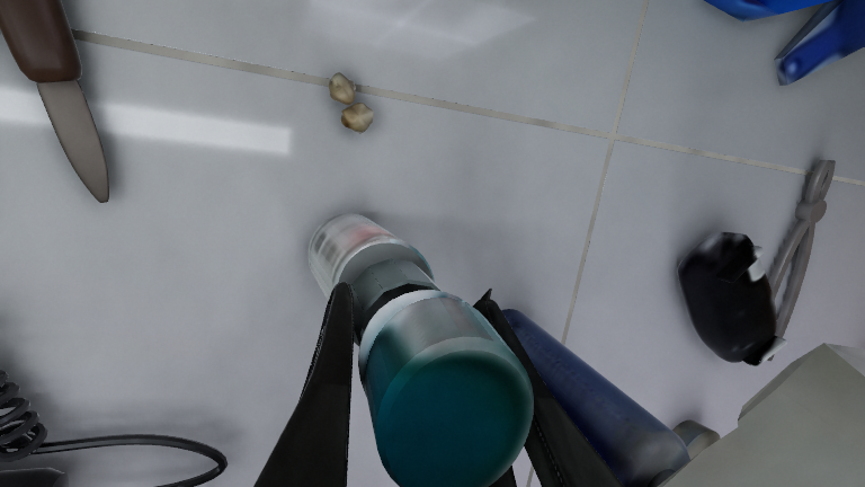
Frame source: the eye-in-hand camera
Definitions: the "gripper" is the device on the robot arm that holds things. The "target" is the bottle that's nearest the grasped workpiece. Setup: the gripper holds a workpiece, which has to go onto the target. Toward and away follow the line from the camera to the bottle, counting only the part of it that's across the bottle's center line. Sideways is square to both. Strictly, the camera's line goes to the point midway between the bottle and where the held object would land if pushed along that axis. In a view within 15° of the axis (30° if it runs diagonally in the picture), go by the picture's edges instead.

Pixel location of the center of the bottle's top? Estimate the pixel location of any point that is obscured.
[407, 327]
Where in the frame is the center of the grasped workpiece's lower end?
[426, 365]
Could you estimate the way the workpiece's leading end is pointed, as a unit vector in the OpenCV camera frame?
[-0.22, -0.30, 0.93]
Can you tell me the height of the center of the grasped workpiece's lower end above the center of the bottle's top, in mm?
19.5 mm
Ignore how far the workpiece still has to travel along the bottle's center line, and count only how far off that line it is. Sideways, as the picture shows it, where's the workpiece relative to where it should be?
Too far left
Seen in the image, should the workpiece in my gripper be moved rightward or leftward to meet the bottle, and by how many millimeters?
Rightward, 1.1 mm
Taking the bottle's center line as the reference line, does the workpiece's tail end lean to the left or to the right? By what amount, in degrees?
Left, 7 degrees
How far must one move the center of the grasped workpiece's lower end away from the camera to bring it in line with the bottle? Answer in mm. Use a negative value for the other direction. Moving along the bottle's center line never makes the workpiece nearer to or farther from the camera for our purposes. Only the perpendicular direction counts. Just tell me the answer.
-0.6
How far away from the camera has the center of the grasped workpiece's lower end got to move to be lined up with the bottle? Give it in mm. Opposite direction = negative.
-0.6
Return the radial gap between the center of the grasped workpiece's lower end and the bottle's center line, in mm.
1.3 mm
